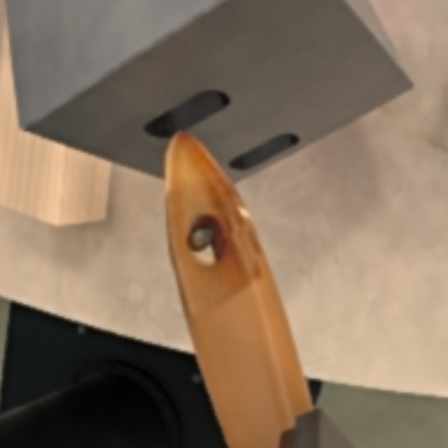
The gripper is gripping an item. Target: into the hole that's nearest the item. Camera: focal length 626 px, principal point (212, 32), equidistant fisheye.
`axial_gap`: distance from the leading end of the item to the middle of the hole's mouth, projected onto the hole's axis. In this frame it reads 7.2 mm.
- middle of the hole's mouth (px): (187, 115)
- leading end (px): (180, 133)
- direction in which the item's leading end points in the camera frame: [-0.25, -0.63, 0.73]
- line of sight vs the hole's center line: 62°
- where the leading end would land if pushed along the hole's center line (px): (173, 109)
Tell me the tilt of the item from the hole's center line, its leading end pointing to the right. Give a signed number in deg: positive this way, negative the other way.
0
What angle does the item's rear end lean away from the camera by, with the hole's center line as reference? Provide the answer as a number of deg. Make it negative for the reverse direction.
-13
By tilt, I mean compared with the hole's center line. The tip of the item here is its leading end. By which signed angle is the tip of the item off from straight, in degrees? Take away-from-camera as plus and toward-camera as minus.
+13°
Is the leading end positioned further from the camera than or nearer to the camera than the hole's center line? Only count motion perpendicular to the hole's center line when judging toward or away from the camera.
nearer
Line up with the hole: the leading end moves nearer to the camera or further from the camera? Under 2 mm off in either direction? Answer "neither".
further
